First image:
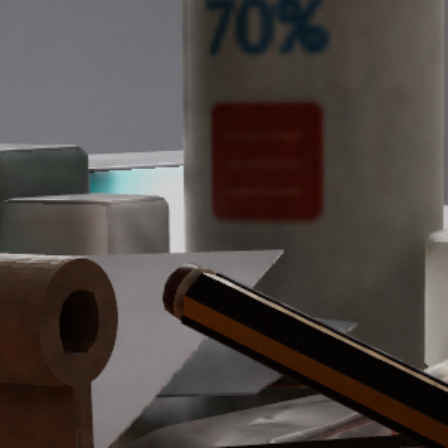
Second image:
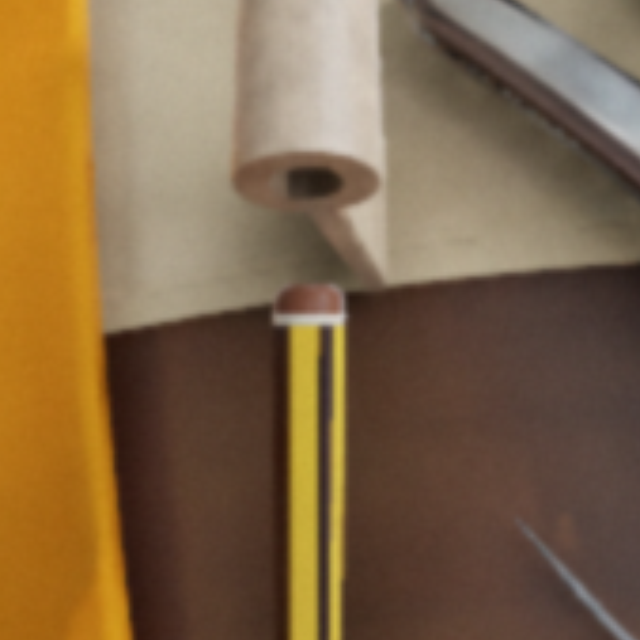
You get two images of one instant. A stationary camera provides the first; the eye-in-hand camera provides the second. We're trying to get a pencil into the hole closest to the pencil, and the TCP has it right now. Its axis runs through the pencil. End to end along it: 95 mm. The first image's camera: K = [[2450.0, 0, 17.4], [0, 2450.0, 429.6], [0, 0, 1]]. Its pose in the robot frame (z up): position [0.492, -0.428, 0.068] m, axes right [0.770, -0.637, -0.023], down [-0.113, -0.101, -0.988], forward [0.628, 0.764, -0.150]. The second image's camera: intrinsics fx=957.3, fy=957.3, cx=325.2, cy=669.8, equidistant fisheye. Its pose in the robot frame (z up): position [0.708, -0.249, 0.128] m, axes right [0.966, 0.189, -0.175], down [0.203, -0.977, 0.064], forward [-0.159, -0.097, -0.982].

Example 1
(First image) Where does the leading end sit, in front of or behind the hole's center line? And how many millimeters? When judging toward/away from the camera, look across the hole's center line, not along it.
Behind, 0.6 mm
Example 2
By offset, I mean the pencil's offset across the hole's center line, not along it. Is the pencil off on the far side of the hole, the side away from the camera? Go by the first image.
Yes
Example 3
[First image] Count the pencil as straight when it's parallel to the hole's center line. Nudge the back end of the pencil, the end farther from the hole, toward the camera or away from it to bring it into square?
Away from it
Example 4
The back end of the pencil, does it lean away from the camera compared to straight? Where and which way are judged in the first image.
No
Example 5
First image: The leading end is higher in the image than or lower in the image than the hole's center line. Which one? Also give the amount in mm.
Higher, 5.0 mm
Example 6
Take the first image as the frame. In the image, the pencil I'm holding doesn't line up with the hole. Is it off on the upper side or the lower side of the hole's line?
upper
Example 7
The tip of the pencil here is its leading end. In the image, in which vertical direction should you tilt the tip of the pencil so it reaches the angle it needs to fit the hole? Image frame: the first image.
Down
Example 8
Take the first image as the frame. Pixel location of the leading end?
(175, 285)
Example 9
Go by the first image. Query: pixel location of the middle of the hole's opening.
(79, 322)
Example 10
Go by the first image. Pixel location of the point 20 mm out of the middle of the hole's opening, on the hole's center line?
(218, 331)
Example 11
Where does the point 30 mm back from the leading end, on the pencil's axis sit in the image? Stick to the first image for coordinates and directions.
(378, 386)
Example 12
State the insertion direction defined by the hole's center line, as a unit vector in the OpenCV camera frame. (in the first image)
[-0.78, -0.08, 0.63]
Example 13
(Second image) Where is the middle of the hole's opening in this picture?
(306, 183)
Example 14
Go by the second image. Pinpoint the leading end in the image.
(309, 283)
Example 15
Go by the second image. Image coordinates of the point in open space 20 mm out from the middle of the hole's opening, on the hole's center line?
(306, 364)
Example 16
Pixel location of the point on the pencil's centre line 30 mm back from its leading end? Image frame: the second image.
(307, 581)
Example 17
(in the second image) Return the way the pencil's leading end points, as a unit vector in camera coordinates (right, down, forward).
[0.01, -0.92, -0.39]
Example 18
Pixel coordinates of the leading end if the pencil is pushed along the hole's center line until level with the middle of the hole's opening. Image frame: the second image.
(309, 162)
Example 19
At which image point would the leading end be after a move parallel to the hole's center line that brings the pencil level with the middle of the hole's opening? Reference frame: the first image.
(85, 281)
